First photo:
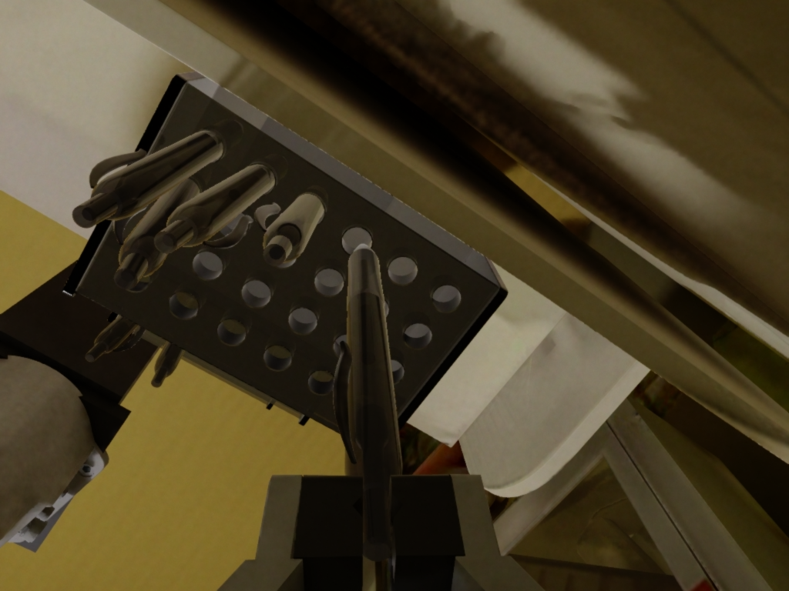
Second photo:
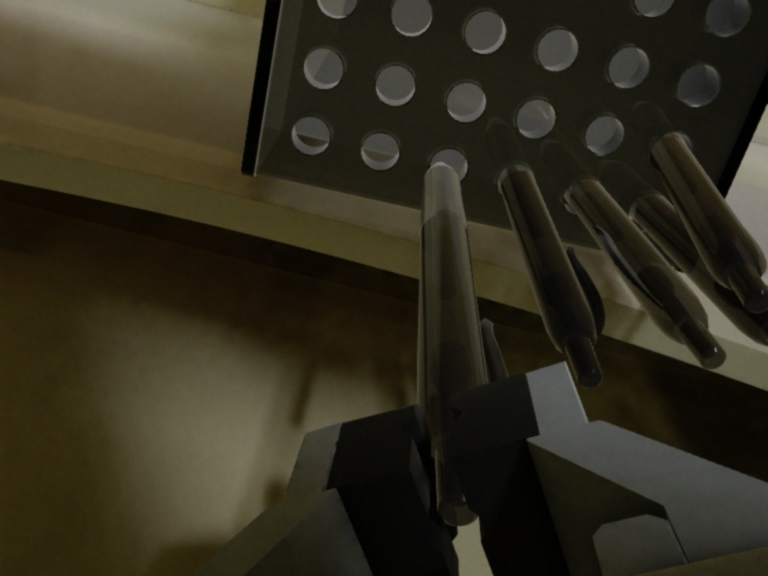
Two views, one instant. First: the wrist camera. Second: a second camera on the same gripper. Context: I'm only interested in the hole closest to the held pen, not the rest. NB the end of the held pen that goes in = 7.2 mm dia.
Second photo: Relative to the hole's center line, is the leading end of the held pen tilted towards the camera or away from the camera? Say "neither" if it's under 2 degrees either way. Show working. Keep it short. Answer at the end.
Leading end at (440, 167)
50 mm back along its center line: (443, 228)
If it were straight, that would be at (449, 231)
The difference has a component of 4.2 px towards the camera
At about 4.07 px/mm, that's 4.2 / 4.07 = 1.0 mm
Its back end leans asin(1.0 / 50) = 1° that way, so its leading end points away from the camera
Final answer: neither

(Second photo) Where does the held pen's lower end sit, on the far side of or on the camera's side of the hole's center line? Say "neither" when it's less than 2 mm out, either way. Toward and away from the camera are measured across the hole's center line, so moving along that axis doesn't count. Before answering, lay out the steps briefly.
The second photo: leading end at (440, 167), hole at (448, 167)
The first photo: leading end at (362, 247), hole at (356, 242)
Let g be the gap along the axis, d the offset away from the second photo's camera, and s the offset to the right in the second photo
s ≈ -2.4 mm
In the second photo it looks -0.6 mm out along the axis: 0.3 g + 0.95 d + 0.02 s = -0.6
In the first photo it looks 1.9 mm out along the axis: 0.29 g - 0.95 d - 0.11 s = 1.9
Solving: g = 1.8 mm, d = -1.2 mm
Final answer: neither

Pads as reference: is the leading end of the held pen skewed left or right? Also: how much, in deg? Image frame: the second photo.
Right, 1 degree

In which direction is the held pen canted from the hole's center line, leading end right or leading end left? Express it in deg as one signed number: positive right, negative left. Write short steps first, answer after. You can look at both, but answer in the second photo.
Leading end at (440, 167)
50 mm back along its center line: (443, 228)
If it were straight, that would be at (449, 231)
The difference has a component of 5.3 px left
At about 4.4 px/mm, that's 5.3 / 4.4 = 1.2 mm
Its back end leans asin(1.2 / 50) = 1° that way, so its leading end points right
Final answer: 1
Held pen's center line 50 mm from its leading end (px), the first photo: (365, 302)
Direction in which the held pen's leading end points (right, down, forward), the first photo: [-0.06, -0.39, 0.92]
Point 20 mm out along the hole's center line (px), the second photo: (452, 189)
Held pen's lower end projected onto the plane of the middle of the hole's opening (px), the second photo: (439, 165)
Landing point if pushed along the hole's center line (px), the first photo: (362, 246)

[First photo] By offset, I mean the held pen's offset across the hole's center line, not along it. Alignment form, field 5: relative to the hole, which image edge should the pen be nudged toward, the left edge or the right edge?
Left edge

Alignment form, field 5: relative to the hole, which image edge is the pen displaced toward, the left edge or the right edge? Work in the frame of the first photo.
Right edge
